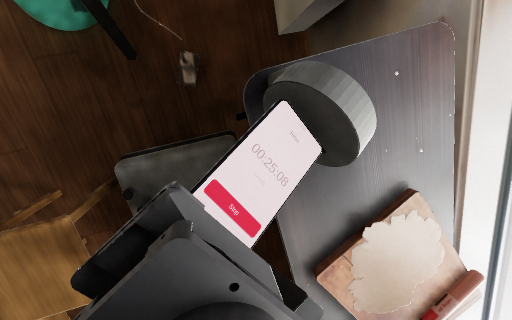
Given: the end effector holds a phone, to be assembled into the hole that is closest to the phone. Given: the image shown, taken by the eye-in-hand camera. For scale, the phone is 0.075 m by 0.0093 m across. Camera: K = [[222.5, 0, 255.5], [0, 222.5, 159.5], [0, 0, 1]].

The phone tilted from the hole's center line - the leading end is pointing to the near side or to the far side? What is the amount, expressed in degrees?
far side, 5°
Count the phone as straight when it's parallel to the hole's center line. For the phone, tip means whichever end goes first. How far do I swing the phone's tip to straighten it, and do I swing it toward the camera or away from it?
5°, toward the camera
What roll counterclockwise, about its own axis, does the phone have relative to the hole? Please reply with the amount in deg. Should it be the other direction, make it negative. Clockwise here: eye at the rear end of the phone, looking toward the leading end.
0
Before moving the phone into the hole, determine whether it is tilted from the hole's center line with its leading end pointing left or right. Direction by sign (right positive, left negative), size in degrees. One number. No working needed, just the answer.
-1
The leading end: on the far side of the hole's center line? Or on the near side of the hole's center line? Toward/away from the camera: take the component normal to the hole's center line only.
near side
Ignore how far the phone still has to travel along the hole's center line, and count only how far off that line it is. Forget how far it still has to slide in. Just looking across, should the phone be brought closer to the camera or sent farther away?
farther away
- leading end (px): [302, 124]
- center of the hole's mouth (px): [305, 129]
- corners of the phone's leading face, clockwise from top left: [281, 100], [286, 98], [323, 146], [317, 147]
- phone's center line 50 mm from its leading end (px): [275, 156]
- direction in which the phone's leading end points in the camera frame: [0.61, -0.69, 0.38]
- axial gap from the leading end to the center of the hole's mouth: 10.2 mm
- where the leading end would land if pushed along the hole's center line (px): [308, 118]
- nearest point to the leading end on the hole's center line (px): [300, 135]
